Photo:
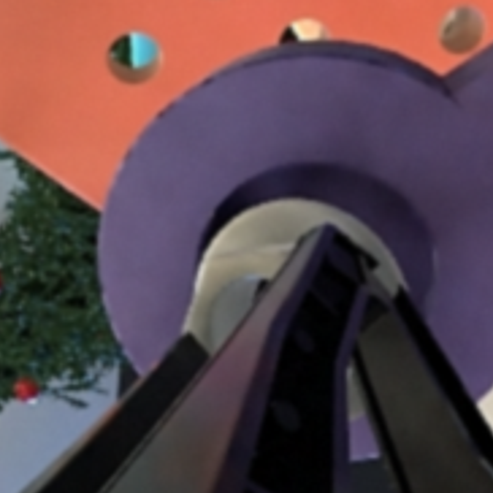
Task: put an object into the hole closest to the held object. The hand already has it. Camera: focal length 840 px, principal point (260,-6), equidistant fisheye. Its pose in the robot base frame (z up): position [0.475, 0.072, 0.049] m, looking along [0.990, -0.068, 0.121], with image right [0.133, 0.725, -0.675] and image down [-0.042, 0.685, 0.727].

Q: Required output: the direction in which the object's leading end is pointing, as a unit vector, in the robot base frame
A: [0.91, 0.39, -0.14]
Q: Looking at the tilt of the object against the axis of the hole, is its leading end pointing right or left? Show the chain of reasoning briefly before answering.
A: Leading end at (302,314)
10 mm back along its center line: (266,330)
If it were straight, that would be at (295,345)
The difference has a component of 31.1 px left
At about 7.75 px/mm, that's 31.1 / 7.75 = 4.0 mm
Its rear end leans asin(4.0 / 10) = 24° that way, so its leading end points right
Answer: Right
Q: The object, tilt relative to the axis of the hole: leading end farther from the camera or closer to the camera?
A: Farther
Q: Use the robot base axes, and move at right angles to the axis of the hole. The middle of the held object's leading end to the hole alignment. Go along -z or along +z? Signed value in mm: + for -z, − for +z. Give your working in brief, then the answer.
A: Move right ≈ 0.8 mm, along [0.00, 0.83, -0.55]
Move farther from the camera ≈ -2.1 mm, along [0.00, 0.55, 0.83]
z: 0.8 × -0.55 + -2.1 × 0.83 = -2.2 mm
Answer: 2.2
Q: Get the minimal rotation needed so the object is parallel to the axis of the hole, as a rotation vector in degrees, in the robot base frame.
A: [0, -9, -23]
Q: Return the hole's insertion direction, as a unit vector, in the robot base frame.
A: [1.00, 0.00, 0.00]
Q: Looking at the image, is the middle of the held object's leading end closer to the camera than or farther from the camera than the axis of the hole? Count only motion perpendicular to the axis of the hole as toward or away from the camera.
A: Farther
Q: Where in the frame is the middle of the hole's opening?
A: (315,278)
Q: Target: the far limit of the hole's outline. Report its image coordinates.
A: (293,381)
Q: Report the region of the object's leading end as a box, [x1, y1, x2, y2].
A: [202, 198, 414, 423]
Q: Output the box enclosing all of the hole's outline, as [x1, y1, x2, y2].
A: [195, 161, 437, 383]
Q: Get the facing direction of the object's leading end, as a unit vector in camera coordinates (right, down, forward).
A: [0.50, 0.12, 0.86]
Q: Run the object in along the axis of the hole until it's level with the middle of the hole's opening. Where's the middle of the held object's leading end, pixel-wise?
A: (307,289)
